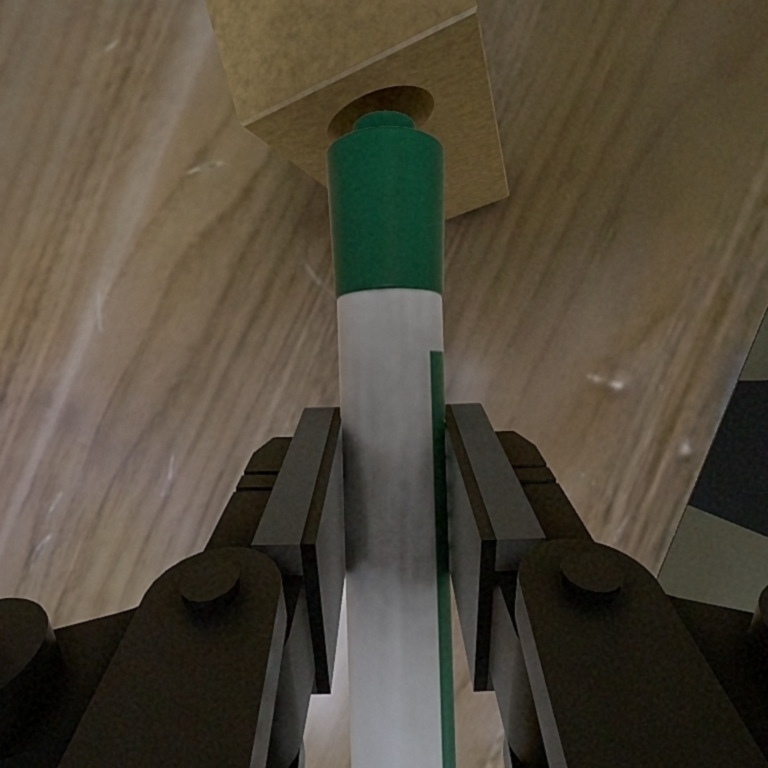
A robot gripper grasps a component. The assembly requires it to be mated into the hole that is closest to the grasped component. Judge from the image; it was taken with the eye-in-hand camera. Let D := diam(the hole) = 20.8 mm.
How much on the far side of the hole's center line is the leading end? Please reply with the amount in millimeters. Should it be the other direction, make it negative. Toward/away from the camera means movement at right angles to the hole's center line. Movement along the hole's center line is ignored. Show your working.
Leading end at (384, 126), hole at (380, 121)
Gap along the axis ≈ 8.1 mm
Pushed straight in, it lands at (370, 77)
Its miss has a component of 45.1 px to the near side
Scale that way ≈ 3.11 px/mm
Offset = 45.1 / 3.11 = 14.5 mm
Answer: -14.5
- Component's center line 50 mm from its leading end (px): (393, 441)
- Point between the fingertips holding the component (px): (394, 475)
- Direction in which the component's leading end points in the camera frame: [-0.03, -1.00, 0.00]
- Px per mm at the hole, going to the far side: 2.7
